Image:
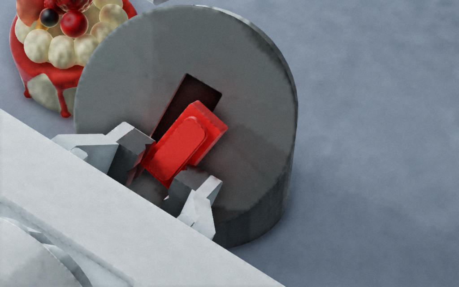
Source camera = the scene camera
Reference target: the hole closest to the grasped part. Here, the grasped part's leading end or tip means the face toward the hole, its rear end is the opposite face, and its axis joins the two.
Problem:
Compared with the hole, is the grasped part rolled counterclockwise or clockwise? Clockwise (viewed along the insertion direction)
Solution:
clockwise
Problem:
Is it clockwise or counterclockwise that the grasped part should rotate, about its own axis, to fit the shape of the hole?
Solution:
counterclockwise
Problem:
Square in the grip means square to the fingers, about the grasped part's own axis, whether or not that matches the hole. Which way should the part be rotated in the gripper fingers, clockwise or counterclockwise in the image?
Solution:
Counterclockwise
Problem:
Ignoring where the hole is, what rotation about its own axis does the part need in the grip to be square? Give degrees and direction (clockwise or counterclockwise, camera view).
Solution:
12° counterclockwise
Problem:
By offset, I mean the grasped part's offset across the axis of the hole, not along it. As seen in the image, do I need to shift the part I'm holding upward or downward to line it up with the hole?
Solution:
upward
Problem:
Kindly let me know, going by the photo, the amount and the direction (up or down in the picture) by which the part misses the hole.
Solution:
Down, 9 mm
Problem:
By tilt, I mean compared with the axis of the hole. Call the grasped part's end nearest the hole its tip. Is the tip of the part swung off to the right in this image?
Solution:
Yes.
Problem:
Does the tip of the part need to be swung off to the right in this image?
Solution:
No.
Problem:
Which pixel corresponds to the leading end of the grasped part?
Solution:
x=188, y=143
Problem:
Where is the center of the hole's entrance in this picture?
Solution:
x=183, y=118
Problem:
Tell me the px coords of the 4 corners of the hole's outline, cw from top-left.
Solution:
x=185, y=72, x=222, y=94, x=182, y=164, x=145, y=143
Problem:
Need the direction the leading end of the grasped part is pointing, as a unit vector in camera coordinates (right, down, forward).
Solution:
[0.26, -0.18, 0.95]
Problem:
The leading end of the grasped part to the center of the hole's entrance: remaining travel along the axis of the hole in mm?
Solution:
Unclear when looking along the axis: roughly 0 to 18 mm. A look from the side would settle it.
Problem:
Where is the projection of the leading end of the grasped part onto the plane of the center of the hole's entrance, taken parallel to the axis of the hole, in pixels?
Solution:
x=190, y=141
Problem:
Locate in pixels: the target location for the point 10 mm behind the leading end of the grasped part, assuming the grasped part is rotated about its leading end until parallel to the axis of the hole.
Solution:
x=184, y=147
